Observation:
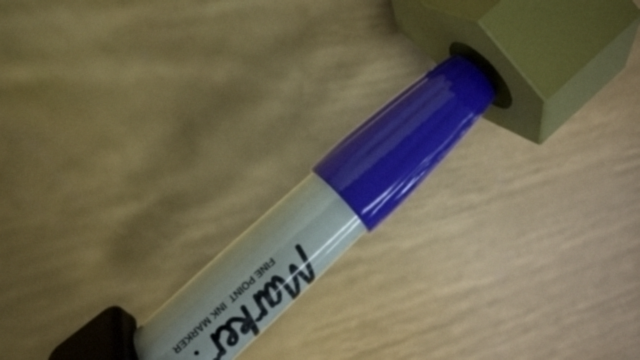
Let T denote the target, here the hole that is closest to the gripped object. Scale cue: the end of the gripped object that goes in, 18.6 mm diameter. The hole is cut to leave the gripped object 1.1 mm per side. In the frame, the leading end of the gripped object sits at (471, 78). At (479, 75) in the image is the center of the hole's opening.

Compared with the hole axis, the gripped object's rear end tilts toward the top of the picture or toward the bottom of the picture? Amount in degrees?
1° down
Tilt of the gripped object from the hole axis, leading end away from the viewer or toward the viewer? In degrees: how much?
1° away
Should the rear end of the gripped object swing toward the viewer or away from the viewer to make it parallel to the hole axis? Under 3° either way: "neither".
neither
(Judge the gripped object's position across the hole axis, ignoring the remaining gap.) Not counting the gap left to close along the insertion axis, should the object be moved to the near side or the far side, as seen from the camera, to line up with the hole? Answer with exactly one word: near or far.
near
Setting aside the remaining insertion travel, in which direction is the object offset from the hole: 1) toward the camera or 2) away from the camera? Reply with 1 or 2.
2
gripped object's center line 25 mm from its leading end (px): (398, 146)
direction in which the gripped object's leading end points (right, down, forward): [0.73, -0.67, 0.10]
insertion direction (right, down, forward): [0.74, -0.66, 0.08]
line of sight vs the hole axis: 70°
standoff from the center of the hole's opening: 0.8 mm
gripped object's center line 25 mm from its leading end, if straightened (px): (396, 146)
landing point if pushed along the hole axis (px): (474, 76)
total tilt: 2°
